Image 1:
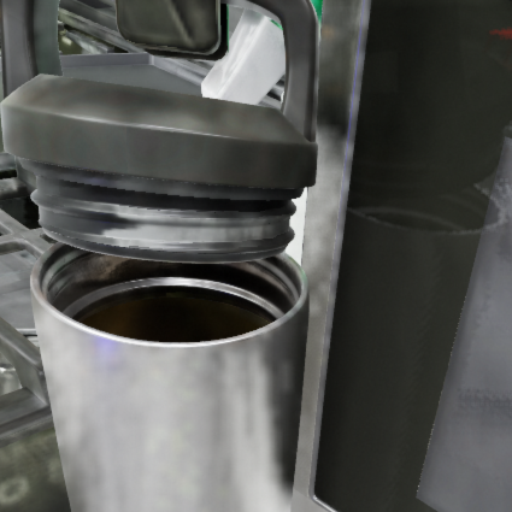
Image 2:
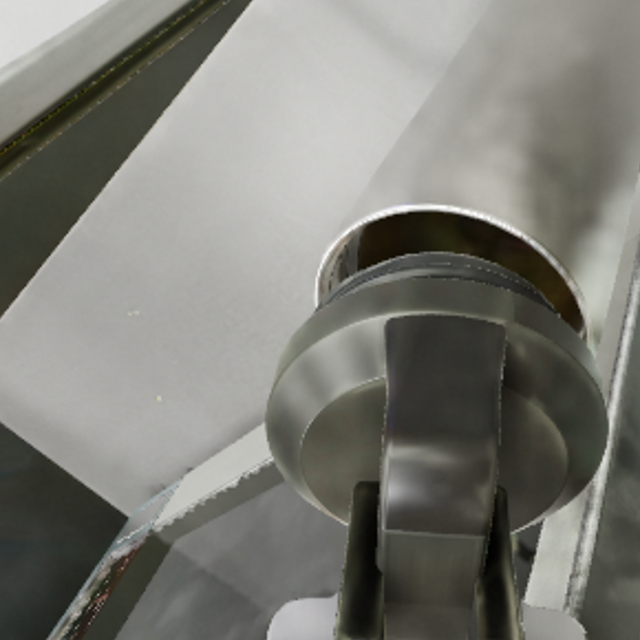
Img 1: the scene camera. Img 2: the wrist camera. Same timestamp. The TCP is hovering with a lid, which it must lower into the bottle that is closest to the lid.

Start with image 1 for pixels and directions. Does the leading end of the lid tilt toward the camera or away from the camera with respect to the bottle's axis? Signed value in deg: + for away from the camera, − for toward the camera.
-14
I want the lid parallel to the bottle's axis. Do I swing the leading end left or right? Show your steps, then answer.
Leading end at (171, 240)
30 mm back along its center line: (169, 120)
If it were straight, that would be at (165, 125)
The difference has a component of 4.3 px right
At about 4.23 px/mm, that's 4.3 / 4.23 = 1.0 mm
Its rear end leans asin(1.0 / 30) = 2° that way, so its leading end points left
=> right
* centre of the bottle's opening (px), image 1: (176, 274)
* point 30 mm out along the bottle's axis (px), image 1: (171, 166)
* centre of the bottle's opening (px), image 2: (446, 334)
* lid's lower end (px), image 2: (437, 356)
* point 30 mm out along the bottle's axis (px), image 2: (411, 415)
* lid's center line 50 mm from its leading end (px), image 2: (430, 521)
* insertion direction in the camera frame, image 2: [0.31, -0.71, 0.63]
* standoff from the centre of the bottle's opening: 9.8 mm
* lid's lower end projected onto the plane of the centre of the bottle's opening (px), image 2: (448, 331)
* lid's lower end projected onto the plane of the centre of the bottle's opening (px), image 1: (172, 273)
